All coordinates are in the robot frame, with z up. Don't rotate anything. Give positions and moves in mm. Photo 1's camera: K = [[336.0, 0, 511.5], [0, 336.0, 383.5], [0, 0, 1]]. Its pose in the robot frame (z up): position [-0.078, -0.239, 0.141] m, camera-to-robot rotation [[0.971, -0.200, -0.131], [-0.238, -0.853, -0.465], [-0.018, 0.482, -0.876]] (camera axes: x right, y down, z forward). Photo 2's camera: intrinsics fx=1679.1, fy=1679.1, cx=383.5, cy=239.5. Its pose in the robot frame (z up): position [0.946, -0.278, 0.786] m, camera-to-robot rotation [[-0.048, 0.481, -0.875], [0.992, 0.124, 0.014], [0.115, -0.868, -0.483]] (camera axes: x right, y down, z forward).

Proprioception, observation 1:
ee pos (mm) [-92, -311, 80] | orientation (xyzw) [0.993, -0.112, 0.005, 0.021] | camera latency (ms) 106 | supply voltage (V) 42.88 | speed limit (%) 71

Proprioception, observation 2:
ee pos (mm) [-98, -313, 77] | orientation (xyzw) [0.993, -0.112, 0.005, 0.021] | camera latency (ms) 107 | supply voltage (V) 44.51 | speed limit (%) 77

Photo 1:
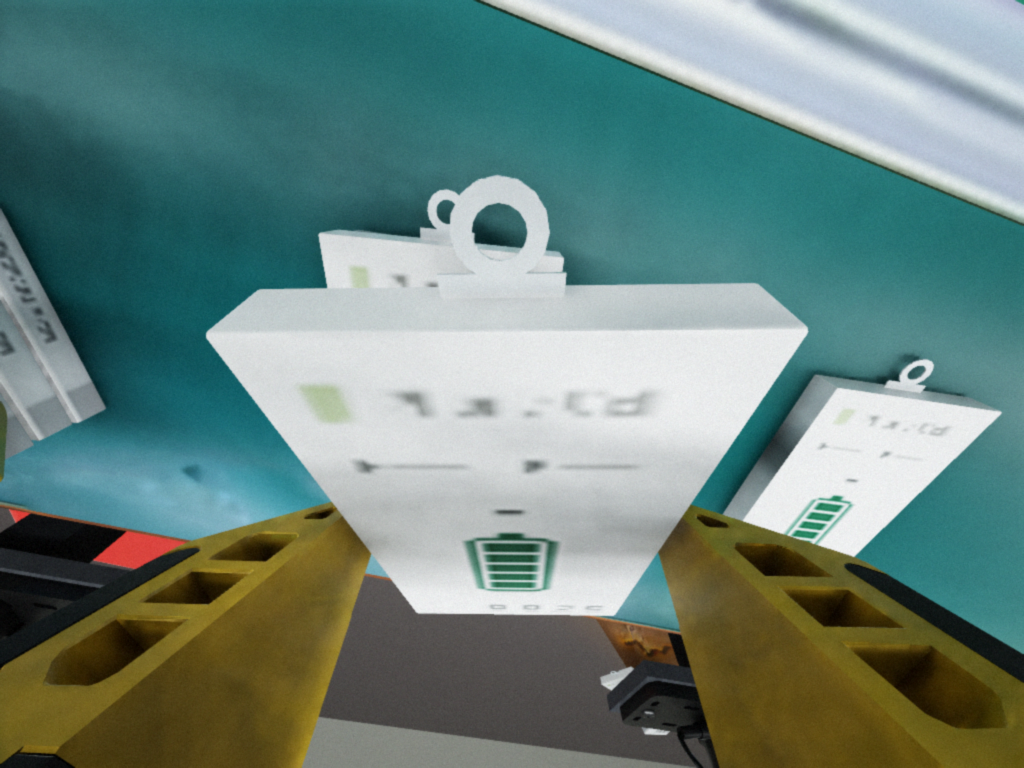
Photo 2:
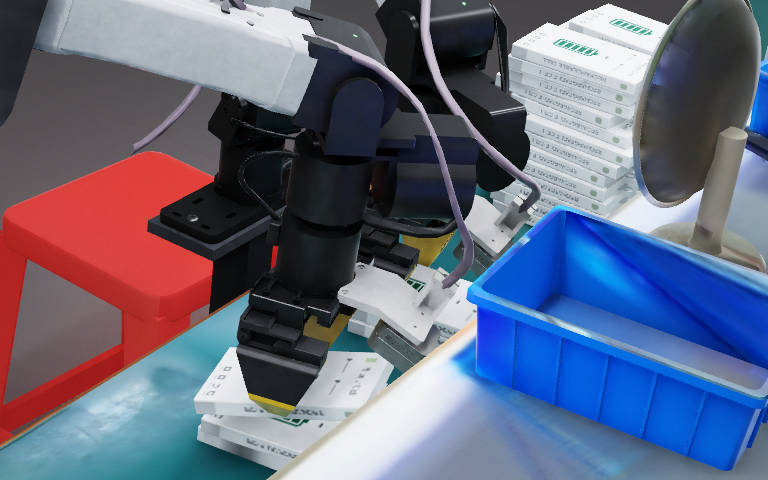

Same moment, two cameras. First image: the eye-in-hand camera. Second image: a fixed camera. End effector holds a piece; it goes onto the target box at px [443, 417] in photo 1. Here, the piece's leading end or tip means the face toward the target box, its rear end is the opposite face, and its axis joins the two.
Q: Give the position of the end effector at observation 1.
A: [-92, -311, 80]
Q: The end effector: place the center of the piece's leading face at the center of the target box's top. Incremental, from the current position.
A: [-29, 4, -45]
